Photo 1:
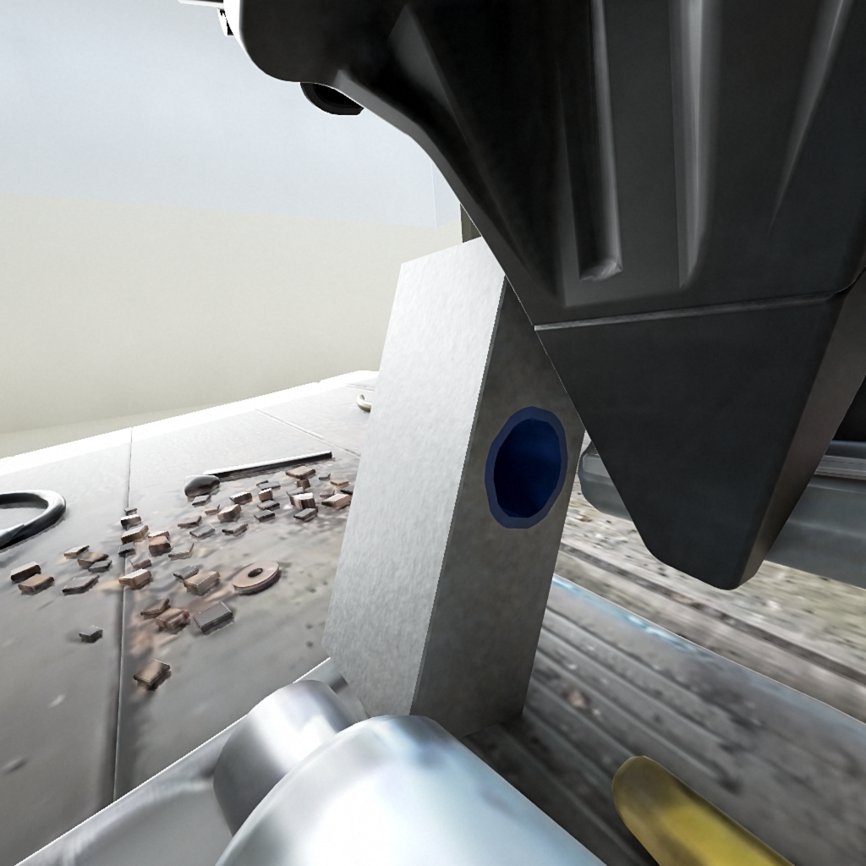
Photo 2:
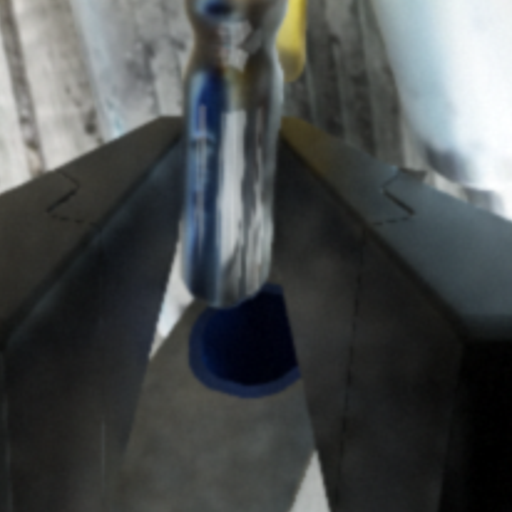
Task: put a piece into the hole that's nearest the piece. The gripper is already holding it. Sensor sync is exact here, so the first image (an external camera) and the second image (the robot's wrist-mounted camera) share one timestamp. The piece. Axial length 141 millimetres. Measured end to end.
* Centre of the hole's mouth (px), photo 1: [529, 469]
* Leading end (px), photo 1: [598, 467]
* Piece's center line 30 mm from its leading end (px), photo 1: [801, 509]
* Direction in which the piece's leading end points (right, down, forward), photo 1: [-0.41, -0.08, 0.91]
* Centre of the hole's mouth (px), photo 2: [257, 335]
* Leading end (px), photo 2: [222, 283]
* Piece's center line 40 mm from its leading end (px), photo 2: [234, 73]
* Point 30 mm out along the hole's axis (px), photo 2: [235, 181]
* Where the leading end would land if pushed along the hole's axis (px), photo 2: [232, 345]
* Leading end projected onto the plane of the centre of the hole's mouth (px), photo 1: [543, 454]
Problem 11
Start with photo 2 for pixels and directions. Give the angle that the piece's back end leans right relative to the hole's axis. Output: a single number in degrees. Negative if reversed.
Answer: 9
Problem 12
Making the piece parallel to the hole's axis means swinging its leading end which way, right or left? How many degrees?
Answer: Right, 9°
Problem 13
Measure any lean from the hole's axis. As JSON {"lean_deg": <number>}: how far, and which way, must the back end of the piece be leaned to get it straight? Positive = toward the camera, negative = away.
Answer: {"lean_deg": -8}
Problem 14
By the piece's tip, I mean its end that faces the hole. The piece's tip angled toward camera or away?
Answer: away
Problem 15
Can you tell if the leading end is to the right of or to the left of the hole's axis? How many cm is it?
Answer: Left, 0.4 cm
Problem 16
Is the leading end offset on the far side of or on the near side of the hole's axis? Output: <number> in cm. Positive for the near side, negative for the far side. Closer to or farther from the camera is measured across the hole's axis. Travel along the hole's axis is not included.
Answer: 0.1
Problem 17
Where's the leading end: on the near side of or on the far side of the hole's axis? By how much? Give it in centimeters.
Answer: Near side, 0.1 cm
